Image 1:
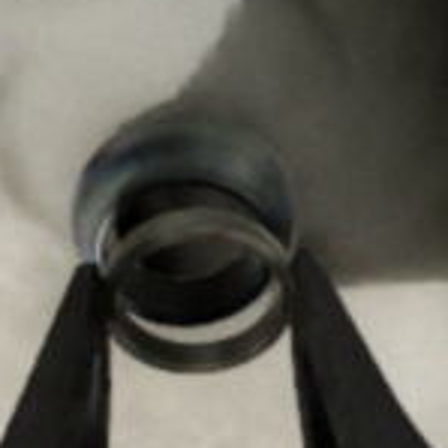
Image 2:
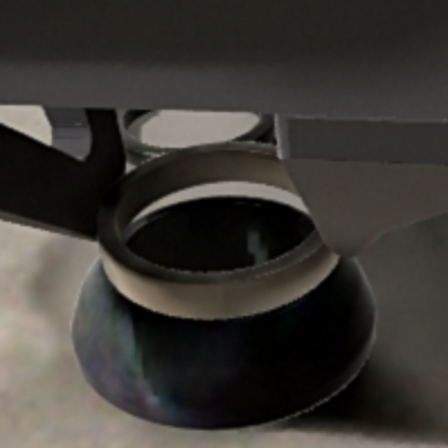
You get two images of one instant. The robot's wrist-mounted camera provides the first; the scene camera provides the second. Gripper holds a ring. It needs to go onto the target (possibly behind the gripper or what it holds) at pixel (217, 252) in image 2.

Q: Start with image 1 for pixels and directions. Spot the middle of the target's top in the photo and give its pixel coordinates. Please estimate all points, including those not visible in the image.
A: (186, 256)
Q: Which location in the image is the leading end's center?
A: (198, 285)
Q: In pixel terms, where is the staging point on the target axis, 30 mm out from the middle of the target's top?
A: (190, 371)
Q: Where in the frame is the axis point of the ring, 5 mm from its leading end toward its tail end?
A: (199, 304)
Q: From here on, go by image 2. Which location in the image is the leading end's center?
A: (222, 240)
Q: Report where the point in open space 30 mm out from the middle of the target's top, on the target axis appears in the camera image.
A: (199, 62)
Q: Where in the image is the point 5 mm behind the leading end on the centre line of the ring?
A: (219, 211)
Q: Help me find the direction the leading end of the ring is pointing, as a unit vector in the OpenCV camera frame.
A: [0.08, 0.73, 0.68]
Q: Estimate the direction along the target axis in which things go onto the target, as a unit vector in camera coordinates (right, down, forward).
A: [0.06, 0.77, 0.63]
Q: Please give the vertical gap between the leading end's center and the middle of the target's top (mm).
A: 5
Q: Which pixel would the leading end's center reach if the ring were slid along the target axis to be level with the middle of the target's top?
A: (225, 266)
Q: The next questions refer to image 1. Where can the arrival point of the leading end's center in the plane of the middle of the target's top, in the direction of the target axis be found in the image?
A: (197, 271)
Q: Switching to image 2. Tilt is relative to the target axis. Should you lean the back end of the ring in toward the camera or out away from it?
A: away
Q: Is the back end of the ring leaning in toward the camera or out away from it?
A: toward
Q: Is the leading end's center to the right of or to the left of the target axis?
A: right
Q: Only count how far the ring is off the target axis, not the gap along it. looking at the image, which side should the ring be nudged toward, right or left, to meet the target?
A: left
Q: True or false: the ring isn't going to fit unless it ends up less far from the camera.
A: False
